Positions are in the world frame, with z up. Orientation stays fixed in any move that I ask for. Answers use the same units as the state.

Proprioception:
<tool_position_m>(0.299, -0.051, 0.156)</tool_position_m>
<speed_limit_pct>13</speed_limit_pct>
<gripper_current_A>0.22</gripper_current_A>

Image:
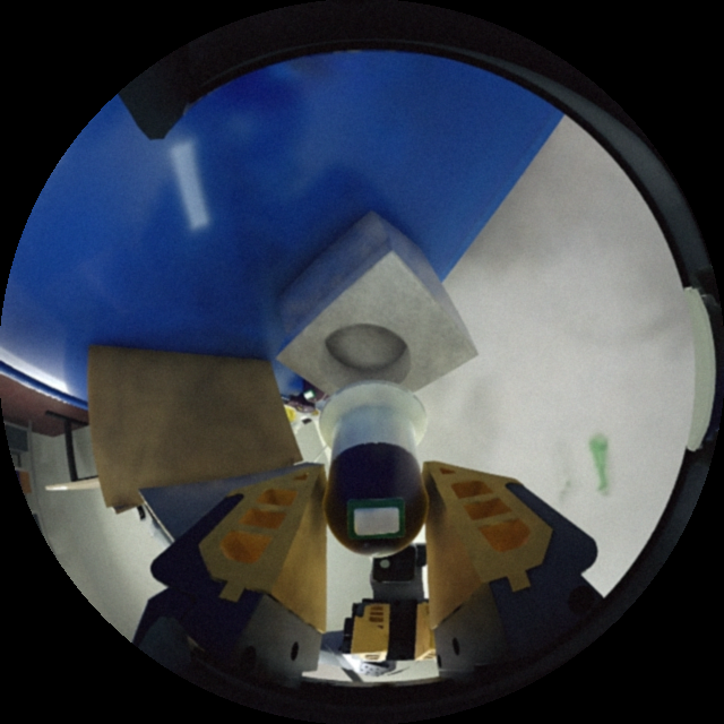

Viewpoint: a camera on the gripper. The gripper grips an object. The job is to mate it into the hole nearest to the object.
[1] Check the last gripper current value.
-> 0.22 A
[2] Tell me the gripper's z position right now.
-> 0.156
